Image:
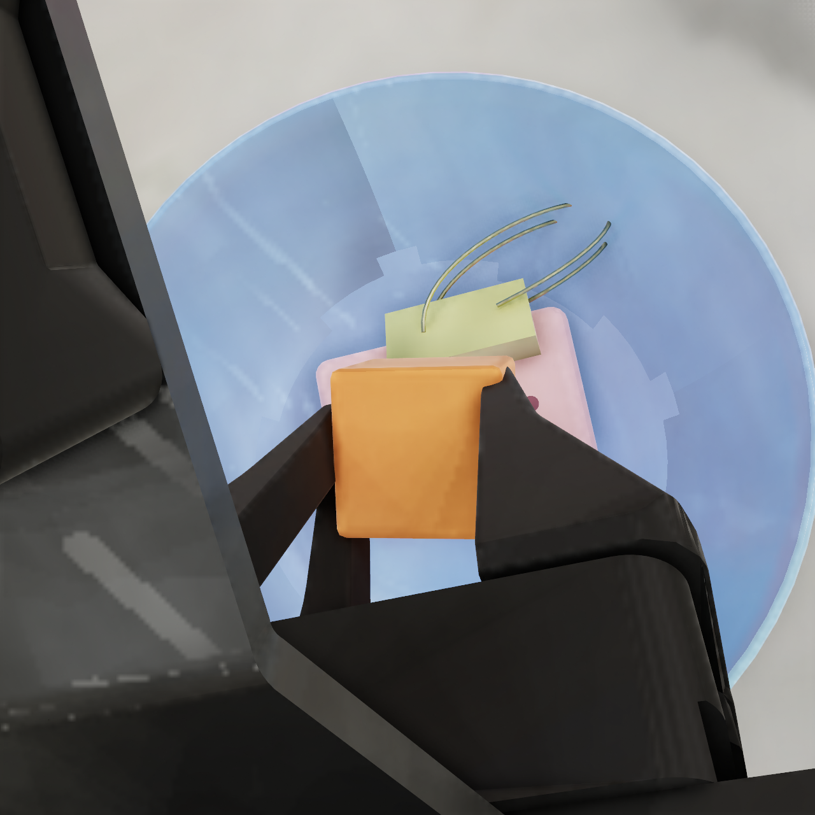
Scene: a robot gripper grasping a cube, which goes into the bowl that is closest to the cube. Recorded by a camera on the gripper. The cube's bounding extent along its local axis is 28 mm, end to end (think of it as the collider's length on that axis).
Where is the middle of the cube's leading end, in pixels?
(442, 431)
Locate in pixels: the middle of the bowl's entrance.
(418, 422)
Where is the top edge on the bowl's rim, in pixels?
(417, 79)
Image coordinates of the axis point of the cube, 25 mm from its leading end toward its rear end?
(418, 452)
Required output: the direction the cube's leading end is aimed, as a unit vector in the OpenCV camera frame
[0.19, -0.11, 0.97]
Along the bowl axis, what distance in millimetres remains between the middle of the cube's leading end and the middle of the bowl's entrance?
Unclear when looking along the axis: about 0 to 12 mm. A side view would settle it.
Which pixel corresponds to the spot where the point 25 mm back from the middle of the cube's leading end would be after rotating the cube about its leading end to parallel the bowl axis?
(421, 407)
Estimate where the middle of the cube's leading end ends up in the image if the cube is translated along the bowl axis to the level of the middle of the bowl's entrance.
(447, 436)
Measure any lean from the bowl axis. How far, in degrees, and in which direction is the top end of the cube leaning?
2° to the left
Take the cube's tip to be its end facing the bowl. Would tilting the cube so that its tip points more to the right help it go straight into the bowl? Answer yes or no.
no
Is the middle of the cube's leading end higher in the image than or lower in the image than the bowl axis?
lower
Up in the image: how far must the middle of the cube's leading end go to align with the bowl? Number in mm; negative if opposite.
2.9
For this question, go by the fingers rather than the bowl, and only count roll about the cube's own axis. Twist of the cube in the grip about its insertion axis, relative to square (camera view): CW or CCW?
CW
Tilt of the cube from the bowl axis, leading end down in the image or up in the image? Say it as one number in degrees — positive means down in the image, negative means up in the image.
-17
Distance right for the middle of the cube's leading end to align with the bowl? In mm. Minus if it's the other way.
-5.7
